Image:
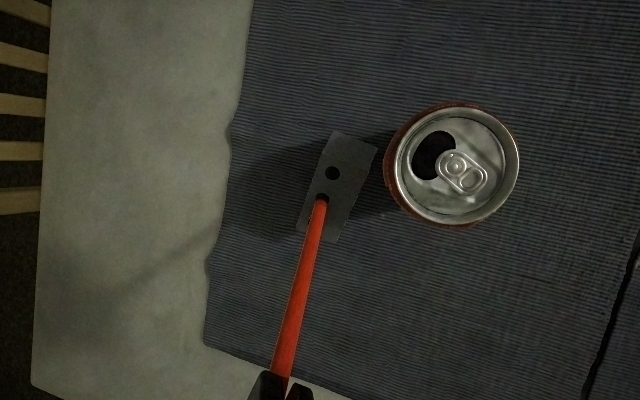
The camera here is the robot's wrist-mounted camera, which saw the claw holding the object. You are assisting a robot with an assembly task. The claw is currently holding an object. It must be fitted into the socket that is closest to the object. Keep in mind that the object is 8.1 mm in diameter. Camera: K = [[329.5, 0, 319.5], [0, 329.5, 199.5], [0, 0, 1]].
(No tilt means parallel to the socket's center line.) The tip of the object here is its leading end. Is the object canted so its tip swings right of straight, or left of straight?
Left

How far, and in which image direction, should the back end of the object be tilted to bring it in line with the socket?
5° to the left

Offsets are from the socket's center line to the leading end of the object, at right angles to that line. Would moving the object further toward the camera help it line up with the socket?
No

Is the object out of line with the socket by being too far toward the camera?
Yes
